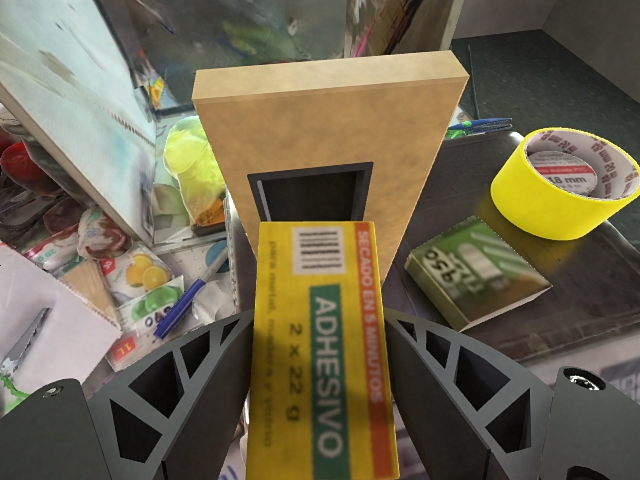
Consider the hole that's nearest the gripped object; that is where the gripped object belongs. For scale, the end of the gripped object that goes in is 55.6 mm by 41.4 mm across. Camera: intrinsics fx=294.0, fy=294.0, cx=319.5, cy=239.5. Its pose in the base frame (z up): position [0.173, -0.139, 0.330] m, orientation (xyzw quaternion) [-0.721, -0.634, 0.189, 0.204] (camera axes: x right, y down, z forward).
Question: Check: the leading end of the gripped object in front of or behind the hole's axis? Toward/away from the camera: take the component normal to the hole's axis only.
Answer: behind

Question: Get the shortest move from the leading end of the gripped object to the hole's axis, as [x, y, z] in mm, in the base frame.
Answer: [0.0, 0.6, 2.2]
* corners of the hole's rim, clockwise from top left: (256, 180), (365, 169), (352, 244), (276, 253)

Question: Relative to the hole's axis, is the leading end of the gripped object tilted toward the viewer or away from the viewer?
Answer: toward
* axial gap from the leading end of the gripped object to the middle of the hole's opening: 13.9 mm
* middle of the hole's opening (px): (313, 218)
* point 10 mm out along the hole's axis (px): (316, 236)

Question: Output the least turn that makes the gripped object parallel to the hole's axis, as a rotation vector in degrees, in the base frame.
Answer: [0, -10, 5]
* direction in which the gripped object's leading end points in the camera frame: [-0.04, -0.93, 0.37]
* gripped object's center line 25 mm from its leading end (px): (318, 302)
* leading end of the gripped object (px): (316, 246)

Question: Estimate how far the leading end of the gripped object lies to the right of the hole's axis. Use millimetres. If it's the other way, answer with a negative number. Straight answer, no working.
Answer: -0.7

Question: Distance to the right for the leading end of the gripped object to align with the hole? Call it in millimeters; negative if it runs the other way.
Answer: 0.7

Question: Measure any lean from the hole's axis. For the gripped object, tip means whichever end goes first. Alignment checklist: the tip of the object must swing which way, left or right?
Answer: left

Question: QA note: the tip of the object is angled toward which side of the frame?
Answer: Right
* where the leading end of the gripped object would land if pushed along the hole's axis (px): (312, 221)

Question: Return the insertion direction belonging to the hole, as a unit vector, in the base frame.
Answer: [-1.00, 0.00, 0.00]

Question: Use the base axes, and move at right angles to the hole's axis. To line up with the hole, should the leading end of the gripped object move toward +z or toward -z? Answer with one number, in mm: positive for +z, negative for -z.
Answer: 2.2
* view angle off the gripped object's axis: 69.3°
